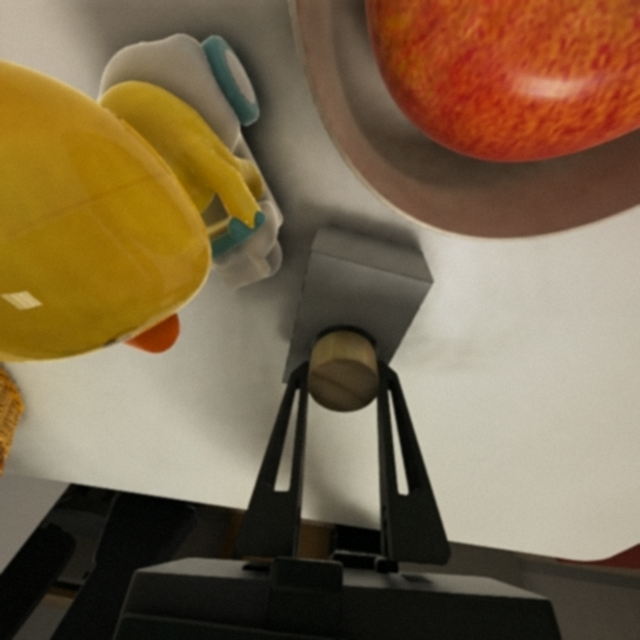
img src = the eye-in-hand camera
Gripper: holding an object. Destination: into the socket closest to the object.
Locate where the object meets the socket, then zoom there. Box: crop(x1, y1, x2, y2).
crop(270, 290, 410, 430)
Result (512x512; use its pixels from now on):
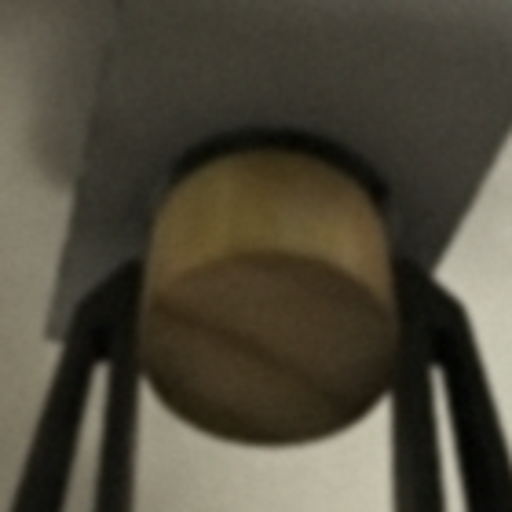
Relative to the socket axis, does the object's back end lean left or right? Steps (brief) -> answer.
Leading end at (267, 246)
20 mm back along its center line: (267, 347)
If it were straight, that would be at (258, 361)
The difference has a component of 8.4 px right
At about 8.3 px/mm, that's 8.4 / 8.3 = 1.0 mm
Its back end leans asin(1.0 / 20) = 3° that way, so its leading end points left
=> right
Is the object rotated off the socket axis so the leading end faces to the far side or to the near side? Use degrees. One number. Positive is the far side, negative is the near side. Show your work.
If it were straight, the object would be seen about 44° from end-on
It's seen about 37° from end-on
Its back end leans 44 - 37 = 7° to the near side, so its leading end points to the far side
=> 7
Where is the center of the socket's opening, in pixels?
(273, 223)
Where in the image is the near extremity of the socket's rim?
(281, 126)
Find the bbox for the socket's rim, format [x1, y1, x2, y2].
[153, 126, 397, 307]
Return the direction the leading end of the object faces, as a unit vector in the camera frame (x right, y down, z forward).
[0.07, -0.50, 0.87]
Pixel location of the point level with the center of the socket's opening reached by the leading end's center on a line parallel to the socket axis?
(269, 222)
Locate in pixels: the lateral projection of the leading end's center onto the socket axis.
(271, 247)
